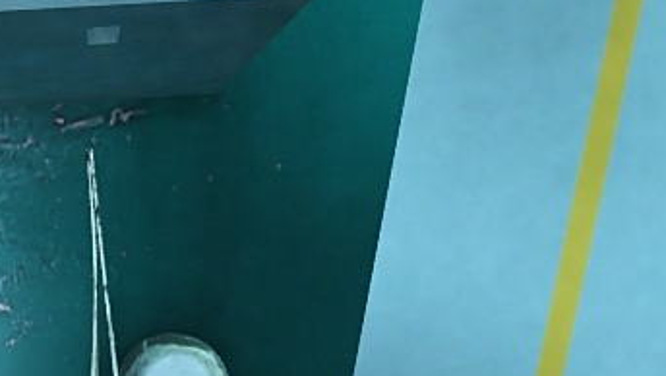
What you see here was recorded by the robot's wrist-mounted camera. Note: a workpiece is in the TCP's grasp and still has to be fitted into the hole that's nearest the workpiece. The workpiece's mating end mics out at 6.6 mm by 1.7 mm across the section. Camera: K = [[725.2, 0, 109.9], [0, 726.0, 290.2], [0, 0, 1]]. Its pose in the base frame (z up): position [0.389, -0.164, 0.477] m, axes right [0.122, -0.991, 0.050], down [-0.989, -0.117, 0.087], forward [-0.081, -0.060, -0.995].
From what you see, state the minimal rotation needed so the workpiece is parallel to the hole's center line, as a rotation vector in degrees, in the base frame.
[3, -15, 1]
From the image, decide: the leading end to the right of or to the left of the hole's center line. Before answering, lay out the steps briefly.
Leading end at x=89, y=153, hole at x=103, y=35
Gap along the axis ≈ 19.1 mm
Pushed straight in, it lands at x=82, y=36
Its miss has a component of 20.7 px to the left
Scale that way ≈ 6.06 px/mm
Offset = 20.7 / 6.06 = 3.4 mm
So: left
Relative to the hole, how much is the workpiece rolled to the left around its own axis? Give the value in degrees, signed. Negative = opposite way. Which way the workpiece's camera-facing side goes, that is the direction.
+2
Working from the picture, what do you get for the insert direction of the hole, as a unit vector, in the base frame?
[0.98, 0.18, 0.00]
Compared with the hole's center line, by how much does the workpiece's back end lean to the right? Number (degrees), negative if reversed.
0
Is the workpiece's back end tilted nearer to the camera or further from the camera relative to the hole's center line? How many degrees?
nearer, 15°
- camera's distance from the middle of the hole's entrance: 12.7 cm
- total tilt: 15°
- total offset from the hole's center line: 3.4 mm
